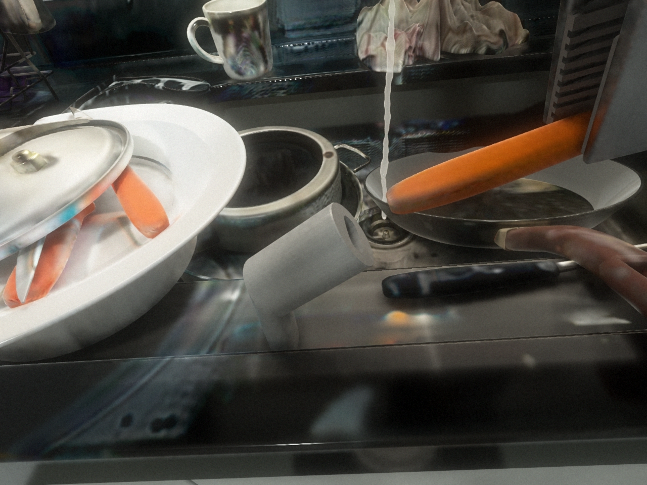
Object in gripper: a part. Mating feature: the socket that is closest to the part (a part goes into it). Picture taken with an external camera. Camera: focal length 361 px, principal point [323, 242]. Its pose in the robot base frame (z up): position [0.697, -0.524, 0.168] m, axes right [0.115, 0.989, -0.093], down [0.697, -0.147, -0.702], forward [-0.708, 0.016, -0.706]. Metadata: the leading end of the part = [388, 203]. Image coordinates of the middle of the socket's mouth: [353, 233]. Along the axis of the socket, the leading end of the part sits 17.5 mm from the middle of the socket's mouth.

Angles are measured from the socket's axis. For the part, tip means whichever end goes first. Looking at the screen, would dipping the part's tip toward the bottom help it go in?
Yes
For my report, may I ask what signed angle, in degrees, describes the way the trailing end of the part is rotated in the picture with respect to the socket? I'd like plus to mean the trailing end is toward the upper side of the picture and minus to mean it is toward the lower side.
-12°
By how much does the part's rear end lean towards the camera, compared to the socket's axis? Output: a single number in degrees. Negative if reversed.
-11
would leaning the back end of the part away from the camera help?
no
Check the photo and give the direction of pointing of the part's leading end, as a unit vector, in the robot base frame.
[0.00, -0.96, -0.27]
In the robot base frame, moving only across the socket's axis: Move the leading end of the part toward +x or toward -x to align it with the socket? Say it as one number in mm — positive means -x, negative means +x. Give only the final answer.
-4.7
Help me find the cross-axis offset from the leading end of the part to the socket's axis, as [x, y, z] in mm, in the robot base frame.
[4.7, -0.2, 0.2]
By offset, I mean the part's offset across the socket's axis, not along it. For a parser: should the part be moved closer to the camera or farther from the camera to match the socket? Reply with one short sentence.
It should be moved closer to the camera.
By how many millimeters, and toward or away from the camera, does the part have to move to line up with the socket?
3.7 mm toward the camera.
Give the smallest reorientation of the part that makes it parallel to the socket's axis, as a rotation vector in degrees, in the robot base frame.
[16, 0, 0]
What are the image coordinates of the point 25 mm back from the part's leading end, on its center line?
[451, 180]
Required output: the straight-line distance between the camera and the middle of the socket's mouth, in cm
14.5 cm
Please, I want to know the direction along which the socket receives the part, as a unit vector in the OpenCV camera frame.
[-0.79, 0.49, 0.37]
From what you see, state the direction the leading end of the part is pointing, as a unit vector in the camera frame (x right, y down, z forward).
[-0.93, 0.33, 0.17]
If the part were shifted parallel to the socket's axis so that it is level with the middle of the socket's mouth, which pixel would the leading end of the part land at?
[351, 226]
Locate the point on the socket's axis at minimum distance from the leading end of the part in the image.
[390, 210]
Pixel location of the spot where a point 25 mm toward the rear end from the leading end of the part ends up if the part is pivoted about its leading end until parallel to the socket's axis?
[446, 167]
